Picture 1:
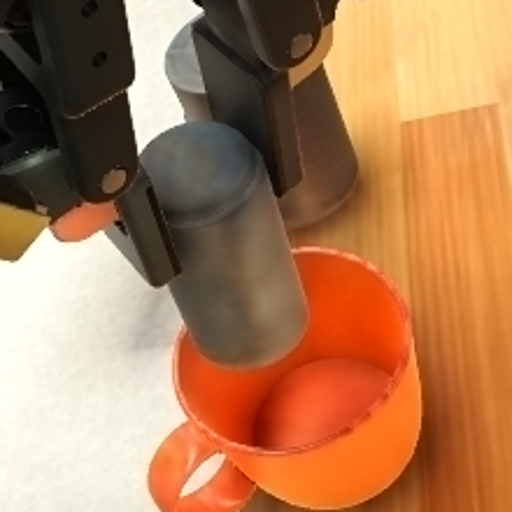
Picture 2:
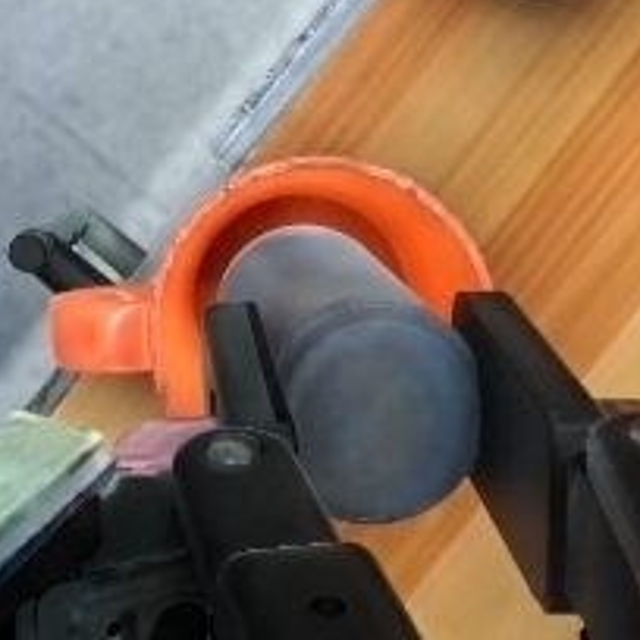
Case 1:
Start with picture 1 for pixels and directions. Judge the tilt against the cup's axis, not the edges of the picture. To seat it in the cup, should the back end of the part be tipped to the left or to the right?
left

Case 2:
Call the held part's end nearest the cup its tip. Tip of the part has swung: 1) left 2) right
1

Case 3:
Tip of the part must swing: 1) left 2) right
2

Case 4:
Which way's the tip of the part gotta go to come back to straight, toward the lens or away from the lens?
Toward

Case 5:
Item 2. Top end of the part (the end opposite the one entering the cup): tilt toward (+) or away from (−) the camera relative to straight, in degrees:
5°

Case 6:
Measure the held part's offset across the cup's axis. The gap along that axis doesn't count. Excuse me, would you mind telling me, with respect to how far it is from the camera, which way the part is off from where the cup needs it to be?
Too far from the camera

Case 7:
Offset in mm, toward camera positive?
-3.6 mm

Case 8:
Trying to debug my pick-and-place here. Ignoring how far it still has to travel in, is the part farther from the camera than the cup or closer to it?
Farther

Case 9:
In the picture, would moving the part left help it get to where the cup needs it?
No
